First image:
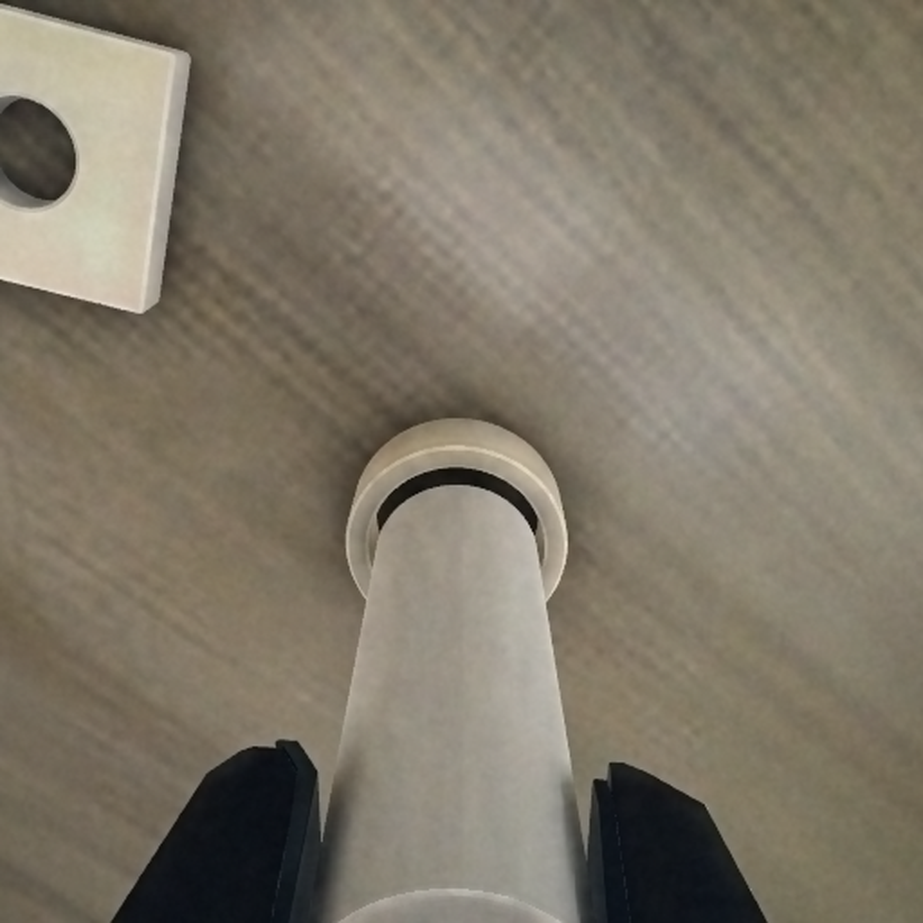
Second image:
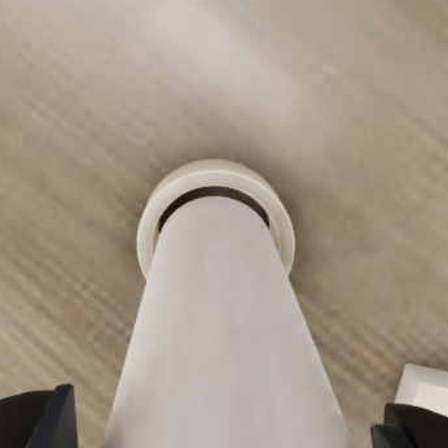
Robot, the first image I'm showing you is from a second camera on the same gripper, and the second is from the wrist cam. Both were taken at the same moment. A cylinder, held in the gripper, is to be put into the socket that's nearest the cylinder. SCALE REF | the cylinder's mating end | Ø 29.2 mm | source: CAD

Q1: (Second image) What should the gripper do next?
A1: It's lined up and straight, so guide it straight in.
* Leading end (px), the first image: (456,558)
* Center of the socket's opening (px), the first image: (456,550)
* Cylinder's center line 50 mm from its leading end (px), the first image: (452,736)
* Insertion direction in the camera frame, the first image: [0.01, -0.38, 0.92]
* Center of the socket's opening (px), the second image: (215,248)
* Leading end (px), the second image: (214,252)
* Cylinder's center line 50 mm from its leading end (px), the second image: (223,389)
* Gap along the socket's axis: 2.9 mm
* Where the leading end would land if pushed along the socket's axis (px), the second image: (214,247)
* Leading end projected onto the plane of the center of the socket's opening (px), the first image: (456,550)
